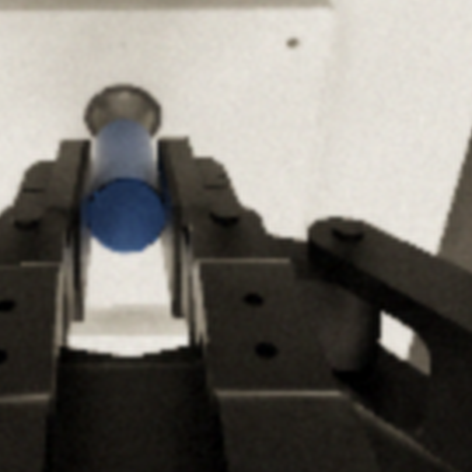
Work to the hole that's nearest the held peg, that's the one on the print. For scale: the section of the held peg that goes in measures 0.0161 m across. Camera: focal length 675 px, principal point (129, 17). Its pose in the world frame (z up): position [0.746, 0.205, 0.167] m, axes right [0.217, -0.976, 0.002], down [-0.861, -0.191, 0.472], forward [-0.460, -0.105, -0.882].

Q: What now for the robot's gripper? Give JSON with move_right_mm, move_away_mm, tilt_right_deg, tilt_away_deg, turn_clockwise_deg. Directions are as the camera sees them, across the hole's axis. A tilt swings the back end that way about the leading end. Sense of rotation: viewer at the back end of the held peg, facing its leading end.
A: {"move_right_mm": -0.2, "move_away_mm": -5.7, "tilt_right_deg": 0, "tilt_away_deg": 23, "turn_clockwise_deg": 0}

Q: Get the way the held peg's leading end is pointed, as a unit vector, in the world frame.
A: [-0.38, -0.07, -0.92]

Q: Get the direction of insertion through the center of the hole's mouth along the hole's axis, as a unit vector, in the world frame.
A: [0.00, 0.00, -1.00]

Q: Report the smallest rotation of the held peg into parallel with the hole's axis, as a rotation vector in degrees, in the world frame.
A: [4, -22, 0]

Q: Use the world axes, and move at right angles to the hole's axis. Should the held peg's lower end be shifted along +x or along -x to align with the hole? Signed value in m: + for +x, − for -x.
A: 0.0055

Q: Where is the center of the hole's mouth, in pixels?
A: (123, 117)

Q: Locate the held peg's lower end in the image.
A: (123, 146)

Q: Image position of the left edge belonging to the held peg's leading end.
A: (94, 146)

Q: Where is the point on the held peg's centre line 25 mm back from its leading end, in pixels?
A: (124, 176)

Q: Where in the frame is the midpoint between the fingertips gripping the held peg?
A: (125, 191)

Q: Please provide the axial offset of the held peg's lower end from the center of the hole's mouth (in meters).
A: 0.0055

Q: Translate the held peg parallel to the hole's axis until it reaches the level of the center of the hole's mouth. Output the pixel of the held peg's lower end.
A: (123, 133)

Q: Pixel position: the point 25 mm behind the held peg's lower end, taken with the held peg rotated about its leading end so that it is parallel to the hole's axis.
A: (123, 212)
